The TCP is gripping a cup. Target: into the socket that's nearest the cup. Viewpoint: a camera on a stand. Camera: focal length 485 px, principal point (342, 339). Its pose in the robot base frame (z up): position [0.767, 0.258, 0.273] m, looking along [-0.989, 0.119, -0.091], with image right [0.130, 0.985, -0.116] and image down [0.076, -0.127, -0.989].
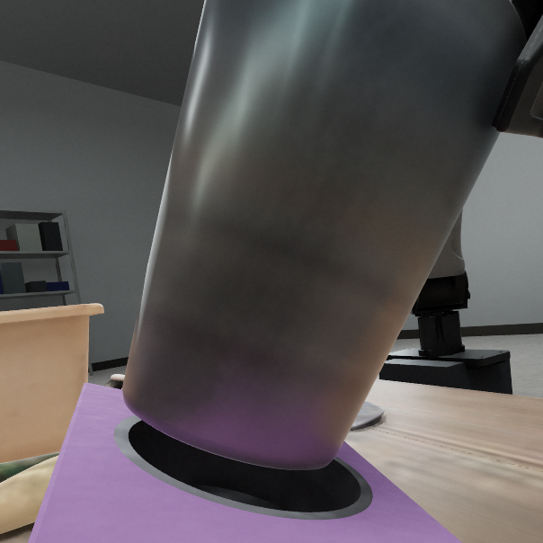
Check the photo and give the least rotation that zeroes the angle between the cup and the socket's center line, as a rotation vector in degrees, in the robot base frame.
[3, 2, -1]
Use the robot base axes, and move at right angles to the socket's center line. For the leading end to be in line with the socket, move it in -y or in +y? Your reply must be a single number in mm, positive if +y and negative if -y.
5.8
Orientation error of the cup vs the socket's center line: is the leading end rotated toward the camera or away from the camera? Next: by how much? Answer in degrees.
2 deg toward
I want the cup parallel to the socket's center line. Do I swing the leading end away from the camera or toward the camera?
away
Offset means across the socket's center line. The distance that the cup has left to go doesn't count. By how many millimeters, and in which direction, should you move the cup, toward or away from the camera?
4.4 mm away from the camera
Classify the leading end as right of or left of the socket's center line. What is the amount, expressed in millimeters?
6.4 mm left
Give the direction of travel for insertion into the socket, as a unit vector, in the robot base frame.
[0.00, -0.41, -0.91]
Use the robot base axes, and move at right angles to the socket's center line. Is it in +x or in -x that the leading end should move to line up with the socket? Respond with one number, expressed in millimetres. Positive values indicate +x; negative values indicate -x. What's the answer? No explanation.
-4.3
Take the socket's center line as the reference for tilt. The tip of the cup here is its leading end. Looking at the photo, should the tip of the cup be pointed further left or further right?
It should be pointed further right.
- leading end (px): (230, 429)
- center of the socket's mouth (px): (250, 455)
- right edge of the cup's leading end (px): (329, 460)
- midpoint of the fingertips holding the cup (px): (489, 87)
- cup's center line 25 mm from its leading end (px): (266, 330)
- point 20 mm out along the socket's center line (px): (274, 379)
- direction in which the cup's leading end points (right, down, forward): [-0.34, 0.94, -0.01]
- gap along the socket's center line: 6.3 mm
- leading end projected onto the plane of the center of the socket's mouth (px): (223, 454)
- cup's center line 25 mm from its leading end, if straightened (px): (261, 328)
